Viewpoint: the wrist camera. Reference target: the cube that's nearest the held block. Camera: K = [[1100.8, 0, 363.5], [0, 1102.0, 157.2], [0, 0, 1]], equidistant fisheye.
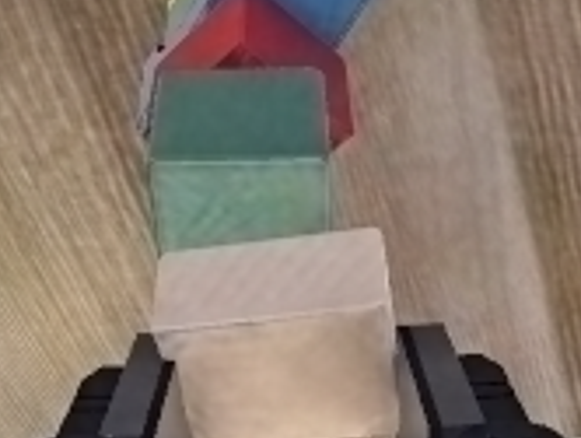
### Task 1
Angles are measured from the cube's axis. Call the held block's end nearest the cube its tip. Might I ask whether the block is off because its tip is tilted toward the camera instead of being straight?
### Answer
Yes
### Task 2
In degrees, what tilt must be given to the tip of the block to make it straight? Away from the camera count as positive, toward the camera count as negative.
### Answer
+6°
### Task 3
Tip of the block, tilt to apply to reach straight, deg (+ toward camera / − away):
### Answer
-6°
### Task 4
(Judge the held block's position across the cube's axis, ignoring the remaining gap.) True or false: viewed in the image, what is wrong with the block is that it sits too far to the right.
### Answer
True
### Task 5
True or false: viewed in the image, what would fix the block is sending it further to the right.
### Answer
False
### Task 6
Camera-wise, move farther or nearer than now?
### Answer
Farther
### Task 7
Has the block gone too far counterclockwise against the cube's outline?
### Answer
Yes
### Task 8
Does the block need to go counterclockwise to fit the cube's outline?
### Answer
No
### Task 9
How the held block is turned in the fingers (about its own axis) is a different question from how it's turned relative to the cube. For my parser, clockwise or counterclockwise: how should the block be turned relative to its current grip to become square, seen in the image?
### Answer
clockwise
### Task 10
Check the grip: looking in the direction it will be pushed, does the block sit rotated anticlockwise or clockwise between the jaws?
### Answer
It sits rotated anticlockwise between the jaws.
